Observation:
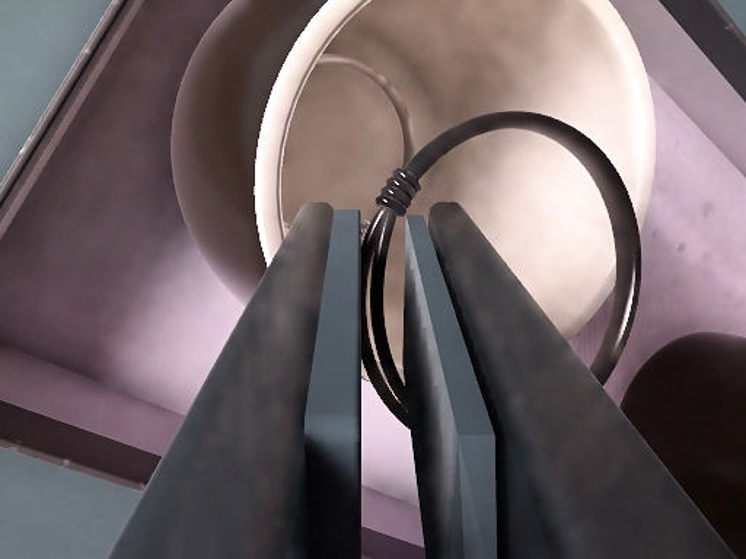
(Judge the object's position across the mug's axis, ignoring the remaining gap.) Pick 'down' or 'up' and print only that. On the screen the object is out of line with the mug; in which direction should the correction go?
up
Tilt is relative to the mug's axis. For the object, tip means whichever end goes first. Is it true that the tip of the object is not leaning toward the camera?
No
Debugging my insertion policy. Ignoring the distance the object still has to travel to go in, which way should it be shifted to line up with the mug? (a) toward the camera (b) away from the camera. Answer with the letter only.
b
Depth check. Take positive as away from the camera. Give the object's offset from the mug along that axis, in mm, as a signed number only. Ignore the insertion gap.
-1.8
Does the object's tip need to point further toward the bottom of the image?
No
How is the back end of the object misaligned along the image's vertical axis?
Tilted up
